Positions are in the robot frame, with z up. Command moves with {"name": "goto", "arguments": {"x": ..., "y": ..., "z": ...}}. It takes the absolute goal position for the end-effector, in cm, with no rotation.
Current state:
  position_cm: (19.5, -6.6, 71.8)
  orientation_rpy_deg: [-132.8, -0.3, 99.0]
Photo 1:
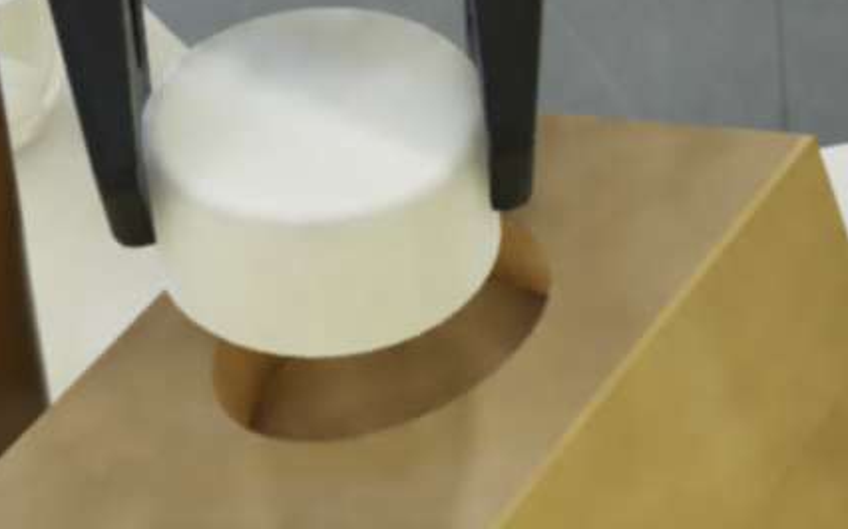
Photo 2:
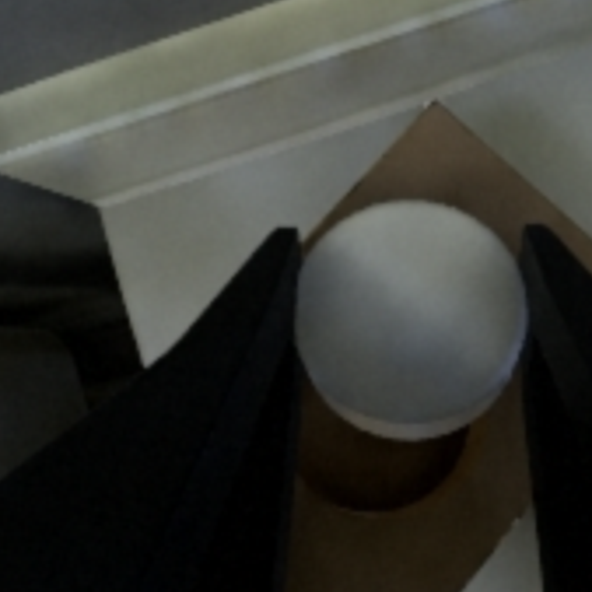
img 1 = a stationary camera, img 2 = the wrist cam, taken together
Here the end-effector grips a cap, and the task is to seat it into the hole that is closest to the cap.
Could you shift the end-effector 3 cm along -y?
{"name": "goto", "arguments": {"x": 19.5, "y": -9.6, "z": 71.8}}

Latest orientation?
[-132.8, -0.3, 99.0]
